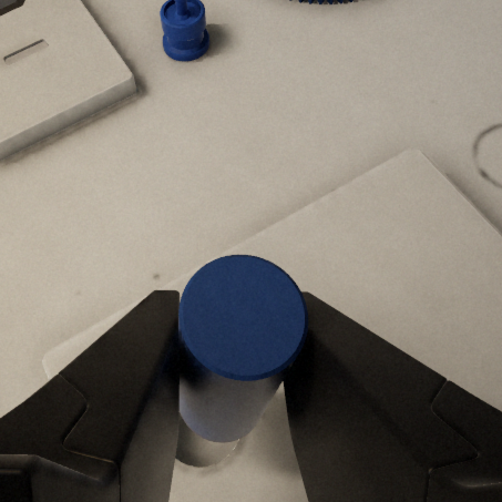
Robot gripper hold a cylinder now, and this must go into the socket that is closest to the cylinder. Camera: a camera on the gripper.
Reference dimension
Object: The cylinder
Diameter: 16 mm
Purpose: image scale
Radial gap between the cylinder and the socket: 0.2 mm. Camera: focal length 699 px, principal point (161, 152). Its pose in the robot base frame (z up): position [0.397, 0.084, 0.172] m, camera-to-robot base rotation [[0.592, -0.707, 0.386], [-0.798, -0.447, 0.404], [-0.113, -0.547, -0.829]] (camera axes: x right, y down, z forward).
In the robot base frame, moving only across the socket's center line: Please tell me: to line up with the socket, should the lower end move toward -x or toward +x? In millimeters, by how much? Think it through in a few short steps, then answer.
Move to the right ≈ -5.0 mm, along [0.60, -0.80, 0.00]
Move toward the bottom of the picture ≈ 0.2 mm, along [-0.80, -0.60, 0.00]
x: -5.0 × 0.6 + 0.2 × -0.8 = -3.2 mm
Answer: 3.2 mm -x

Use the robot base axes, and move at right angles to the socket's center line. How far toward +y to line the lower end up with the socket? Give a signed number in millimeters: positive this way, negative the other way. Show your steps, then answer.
Move to the right ≈ -5.0 mm, along [0.60, -0.80, 0.00]
Move toward the bottom of the picture ≈ 0.2 mm, along [-0.80, -0.60, 0.00]
y: -5.0 × -0.8 + 0.2 × -0.6 = 3.9 mm
Answer: 3.9

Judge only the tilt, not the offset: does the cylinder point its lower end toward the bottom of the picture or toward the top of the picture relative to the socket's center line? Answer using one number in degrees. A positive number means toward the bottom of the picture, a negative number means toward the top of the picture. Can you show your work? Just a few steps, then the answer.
Lower end at (220, 396)
30 mm back along its center line: (232, 353)
If it were straight, that would be at (211, 344)
The difference has a component of 9.9 px toward the bottom of the picture
At about 6.69 px/mm, that's 9.9 / 6.69 = 1.5 mm
Its top leans asin(1.5 / 30) = 3° that way, so its lower end points toward the top of the picture
Answer: -3

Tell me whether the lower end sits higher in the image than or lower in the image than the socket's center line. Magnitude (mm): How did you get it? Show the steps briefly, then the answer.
Lower end at (220, 396), socket at (200, 422)
Gap along the axis ≈ 19.7 mm
Pushed straight in, it lands at (224, 421)
Its miss has a component of 1.2 px toward the top of the picture
Scale that way ≈ 5.04 px/mm
Offset = 1.2 / 5.04 = 0.2 mm
Answer: 0.2 mm higher

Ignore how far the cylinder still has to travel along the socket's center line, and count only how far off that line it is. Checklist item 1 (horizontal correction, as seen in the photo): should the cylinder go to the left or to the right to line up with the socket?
Left

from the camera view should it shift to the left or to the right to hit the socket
to the left

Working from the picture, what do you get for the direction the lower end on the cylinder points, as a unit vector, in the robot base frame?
[-0.02, 0.11, -0.99]

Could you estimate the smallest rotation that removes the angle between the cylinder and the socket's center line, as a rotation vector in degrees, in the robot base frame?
[-6, -1, 0]

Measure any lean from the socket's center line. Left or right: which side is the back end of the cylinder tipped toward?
Right

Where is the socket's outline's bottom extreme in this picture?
(201, 466)

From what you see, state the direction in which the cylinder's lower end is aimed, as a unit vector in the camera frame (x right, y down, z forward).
[0.01, 0.51, 0.86]

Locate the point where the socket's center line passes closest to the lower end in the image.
(193, 398)

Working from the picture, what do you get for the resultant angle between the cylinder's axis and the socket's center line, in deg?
6
